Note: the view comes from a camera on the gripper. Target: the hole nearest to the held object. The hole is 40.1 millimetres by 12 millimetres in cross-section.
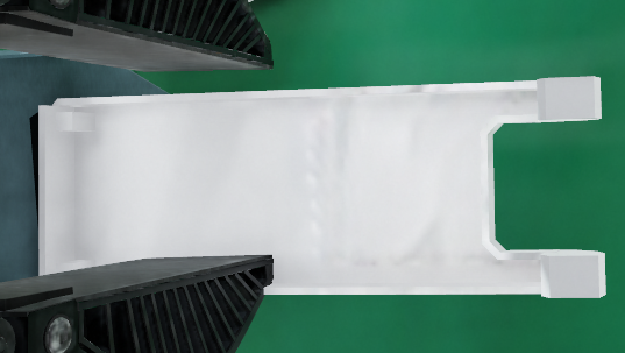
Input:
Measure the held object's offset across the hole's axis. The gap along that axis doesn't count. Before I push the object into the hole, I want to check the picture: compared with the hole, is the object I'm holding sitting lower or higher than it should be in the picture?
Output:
higher

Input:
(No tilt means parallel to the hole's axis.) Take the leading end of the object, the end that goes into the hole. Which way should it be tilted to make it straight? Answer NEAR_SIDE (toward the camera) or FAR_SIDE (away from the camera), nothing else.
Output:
NEAR_SIDE

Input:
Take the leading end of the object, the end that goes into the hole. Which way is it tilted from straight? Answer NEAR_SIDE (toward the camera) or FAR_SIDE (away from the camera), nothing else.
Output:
FAR_SIDE

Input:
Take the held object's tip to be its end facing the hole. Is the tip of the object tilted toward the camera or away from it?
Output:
away

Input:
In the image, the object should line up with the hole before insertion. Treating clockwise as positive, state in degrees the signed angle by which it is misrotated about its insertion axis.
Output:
+8°

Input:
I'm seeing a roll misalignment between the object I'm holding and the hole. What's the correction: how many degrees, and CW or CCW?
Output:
8° CCW

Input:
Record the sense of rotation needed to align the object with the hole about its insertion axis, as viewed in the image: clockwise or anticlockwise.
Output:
anticlockwise

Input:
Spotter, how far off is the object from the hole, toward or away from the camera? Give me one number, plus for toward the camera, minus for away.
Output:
+1.7 mm

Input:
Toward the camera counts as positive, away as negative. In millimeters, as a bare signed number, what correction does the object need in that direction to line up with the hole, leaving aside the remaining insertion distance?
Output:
-1.7

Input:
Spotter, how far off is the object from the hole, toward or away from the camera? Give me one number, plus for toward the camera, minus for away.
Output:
+1.7 mm
